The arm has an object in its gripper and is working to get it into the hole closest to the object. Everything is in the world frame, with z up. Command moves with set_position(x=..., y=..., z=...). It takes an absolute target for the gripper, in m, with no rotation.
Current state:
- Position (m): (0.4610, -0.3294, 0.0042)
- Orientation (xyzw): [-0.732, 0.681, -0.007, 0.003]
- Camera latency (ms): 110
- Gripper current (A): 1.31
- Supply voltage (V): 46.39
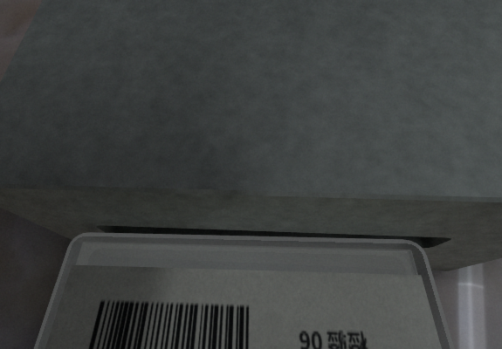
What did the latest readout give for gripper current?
1.31 A
